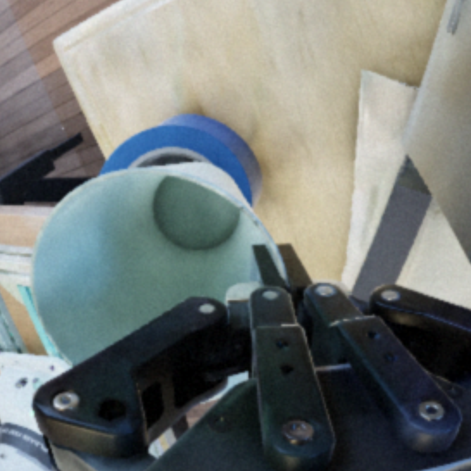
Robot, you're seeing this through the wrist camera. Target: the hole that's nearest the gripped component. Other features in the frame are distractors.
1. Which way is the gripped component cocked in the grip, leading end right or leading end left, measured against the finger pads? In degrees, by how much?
Right, 7.5°

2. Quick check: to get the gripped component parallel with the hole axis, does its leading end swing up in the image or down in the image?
Down

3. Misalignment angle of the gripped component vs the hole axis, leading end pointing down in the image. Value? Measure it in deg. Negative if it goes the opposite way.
-13.8

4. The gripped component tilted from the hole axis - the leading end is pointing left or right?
Right

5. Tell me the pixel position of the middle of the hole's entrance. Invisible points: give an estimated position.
(171,204)

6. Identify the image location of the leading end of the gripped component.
(196,207)

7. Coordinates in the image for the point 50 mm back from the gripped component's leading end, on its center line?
(185,231)

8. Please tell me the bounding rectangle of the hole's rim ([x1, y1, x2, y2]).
[120, 152, 224, 257]

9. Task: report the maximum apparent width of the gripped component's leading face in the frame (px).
92 px

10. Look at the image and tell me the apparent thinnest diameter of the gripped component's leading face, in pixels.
88 px

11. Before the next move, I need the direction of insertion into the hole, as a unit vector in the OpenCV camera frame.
[-0.06, 0.09, 0.99]

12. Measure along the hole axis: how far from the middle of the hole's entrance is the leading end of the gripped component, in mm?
Unclear from nearly end-on: roughly 0 to 26 mm. A look from the side would settle it.

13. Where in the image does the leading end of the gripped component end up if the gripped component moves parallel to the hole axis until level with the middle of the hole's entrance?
(196,207)

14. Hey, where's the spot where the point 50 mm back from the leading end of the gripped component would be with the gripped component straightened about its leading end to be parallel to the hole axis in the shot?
(197,208)
